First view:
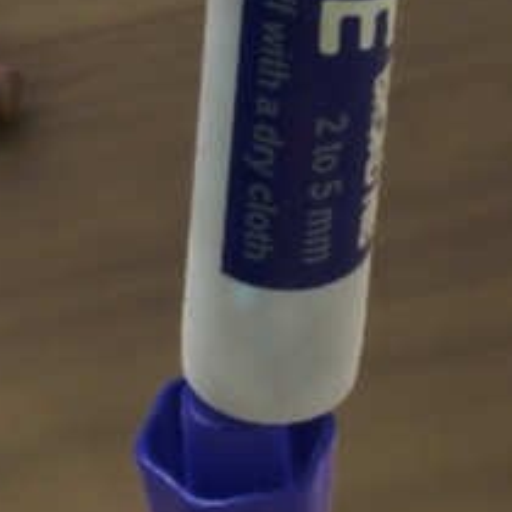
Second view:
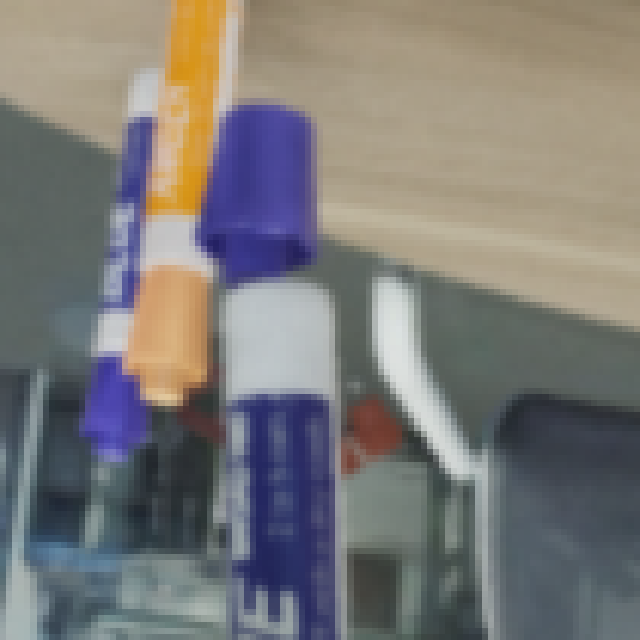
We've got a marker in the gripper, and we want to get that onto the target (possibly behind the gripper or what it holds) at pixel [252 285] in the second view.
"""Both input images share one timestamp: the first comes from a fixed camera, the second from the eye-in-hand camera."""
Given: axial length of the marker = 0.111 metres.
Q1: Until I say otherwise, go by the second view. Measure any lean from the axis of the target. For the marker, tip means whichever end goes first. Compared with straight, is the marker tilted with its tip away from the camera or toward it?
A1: It's tilted with its tip away from the camera.
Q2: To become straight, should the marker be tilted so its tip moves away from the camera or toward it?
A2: It should be tilted so its tip moves toward the camera.
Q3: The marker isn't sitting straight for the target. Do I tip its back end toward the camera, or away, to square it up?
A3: Away
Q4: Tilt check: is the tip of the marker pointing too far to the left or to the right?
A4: left
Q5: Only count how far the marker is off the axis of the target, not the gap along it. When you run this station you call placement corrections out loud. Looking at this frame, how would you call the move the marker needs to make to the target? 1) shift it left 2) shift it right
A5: 1
